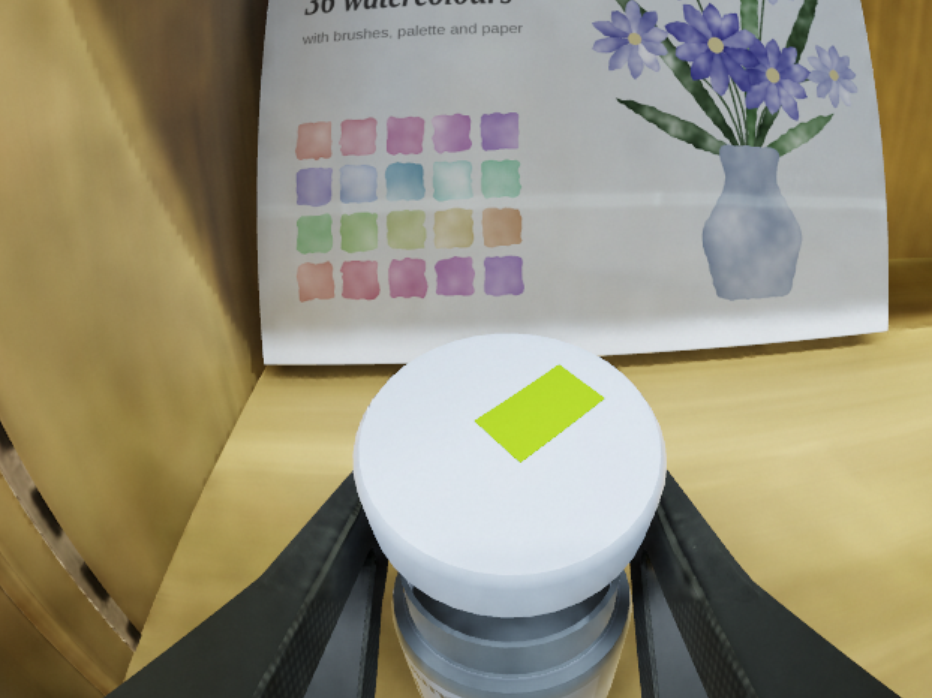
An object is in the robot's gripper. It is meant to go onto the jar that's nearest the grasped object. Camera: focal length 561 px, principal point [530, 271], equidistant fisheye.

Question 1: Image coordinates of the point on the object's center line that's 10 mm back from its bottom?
[509, 451]
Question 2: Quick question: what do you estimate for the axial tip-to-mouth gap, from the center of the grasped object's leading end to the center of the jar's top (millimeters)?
17.0 mm
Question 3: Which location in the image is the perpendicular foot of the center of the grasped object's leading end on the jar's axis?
[508, 489]
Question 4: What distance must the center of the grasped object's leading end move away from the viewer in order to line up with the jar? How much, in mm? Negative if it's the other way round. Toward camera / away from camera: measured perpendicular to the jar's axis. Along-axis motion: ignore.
-0.7
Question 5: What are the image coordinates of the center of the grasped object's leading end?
[509, 485]
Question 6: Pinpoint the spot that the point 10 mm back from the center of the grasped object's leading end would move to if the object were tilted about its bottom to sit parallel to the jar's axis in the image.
[508, 440]
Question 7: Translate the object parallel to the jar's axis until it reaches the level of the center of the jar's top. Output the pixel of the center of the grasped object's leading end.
[511, 548]
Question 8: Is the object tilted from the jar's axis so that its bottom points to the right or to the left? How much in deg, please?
Left, 1°
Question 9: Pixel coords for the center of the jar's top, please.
[509, 551]
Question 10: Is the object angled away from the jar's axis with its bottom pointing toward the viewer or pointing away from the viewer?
Away
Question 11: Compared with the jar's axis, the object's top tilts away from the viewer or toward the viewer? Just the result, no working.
Toward
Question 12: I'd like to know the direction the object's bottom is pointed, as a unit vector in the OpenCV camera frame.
[-0.03, 0.81, 0.59]
